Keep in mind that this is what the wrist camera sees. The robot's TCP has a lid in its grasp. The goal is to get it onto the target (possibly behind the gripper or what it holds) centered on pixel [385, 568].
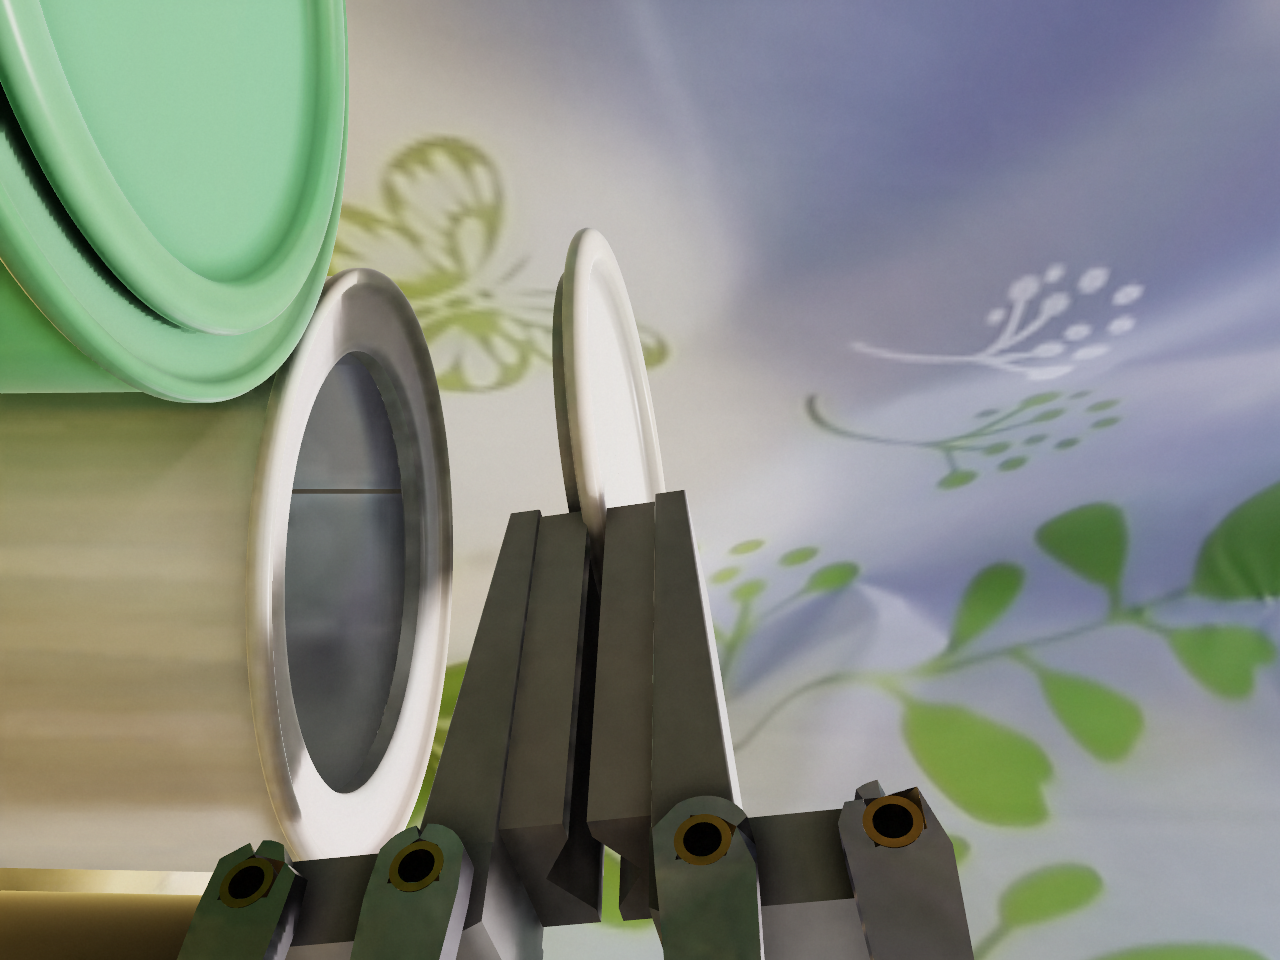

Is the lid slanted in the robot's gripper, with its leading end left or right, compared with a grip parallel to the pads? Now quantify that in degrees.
90 degrees left

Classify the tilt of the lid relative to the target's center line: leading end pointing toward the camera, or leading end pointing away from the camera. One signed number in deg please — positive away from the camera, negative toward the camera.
4

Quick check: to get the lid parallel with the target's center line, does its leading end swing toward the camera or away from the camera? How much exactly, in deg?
4 degrees toward

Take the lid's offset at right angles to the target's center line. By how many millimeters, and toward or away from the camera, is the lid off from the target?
17.5 mm away from the camera.

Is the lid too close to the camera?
No.

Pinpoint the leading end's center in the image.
[601, 466]

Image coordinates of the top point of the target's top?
[388, 272]

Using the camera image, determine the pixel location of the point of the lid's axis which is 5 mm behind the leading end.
[627, 462]

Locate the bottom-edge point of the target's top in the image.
[381, 870]

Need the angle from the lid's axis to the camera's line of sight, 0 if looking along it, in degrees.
80

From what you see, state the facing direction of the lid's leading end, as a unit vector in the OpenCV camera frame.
[-0.98, 0.14, 0.14]

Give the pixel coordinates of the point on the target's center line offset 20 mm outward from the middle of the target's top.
[498, 569]

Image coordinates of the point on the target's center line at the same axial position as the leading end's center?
[591, 570]
